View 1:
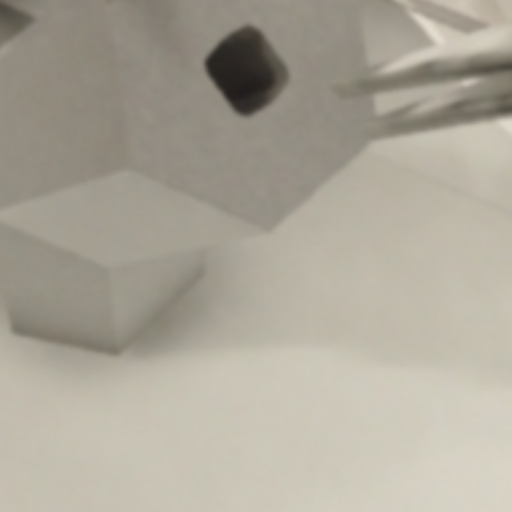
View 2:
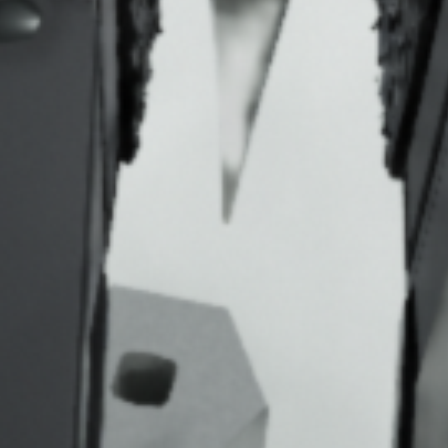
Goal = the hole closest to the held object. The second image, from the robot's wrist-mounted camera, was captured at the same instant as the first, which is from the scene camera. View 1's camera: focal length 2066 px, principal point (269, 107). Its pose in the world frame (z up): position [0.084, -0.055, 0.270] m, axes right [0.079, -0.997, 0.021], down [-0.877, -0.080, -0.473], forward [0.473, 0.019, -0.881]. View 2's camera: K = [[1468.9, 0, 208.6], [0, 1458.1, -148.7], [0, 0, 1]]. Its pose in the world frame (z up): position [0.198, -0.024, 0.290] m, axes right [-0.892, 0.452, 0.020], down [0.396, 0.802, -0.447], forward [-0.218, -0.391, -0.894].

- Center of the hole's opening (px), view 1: (247, 70)
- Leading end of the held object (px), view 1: (353, 109)
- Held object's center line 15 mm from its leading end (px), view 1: (438, 87)
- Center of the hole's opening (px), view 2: (144, 378)
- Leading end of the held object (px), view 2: (230, 205)
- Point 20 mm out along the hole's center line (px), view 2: (147, 279)
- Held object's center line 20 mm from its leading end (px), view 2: (241, 84)
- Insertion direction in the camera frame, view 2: [-0.04, 0.84, 0.54]
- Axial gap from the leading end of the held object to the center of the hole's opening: 32.0 mm
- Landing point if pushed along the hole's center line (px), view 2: (218, 368)
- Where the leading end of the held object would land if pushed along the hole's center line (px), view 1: (208, 154)
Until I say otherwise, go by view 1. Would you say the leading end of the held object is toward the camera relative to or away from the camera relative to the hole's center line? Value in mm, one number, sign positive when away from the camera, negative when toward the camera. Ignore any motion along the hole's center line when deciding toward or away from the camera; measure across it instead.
-7.6
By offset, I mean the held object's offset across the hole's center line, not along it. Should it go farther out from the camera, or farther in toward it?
Farther out from the camera, 7.6 mm.
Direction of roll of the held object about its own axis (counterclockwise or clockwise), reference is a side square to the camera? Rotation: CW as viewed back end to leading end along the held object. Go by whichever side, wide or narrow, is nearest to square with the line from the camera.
Counterclockwise
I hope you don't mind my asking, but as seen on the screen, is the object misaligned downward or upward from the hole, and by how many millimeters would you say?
Downward, 7.0 mm
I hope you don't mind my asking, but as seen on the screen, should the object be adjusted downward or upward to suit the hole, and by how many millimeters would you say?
Upward, 7.0 mm
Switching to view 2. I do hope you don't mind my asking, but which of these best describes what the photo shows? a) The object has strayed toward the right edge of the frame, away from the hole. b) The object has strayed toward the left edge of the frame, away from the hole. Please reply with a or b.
a
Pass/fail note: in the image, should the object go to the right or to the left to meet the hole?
To the left
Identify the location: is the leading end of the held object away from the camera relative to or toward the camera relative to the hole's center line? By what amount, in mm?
2.3 mm away
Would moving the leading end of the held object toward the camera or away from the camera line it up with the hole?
Toward
